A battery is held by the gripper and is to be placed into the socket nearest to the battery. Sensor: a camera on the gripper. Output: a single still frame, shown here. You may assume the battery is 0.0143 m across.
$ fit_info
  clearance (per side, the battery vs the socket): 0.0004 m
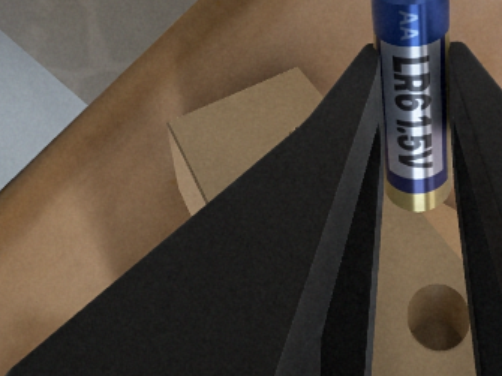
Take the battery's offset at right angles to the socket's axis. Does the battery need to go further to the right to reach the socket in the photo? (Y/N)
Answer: Y
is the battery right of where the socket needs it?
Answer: no
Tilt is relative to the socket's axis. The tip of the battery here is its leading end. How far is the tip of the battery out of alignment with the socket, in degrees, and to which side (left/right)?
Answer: 4 degrees, right
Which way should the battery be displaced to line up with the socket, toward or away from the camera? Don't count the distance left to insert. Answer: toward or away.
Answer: toward
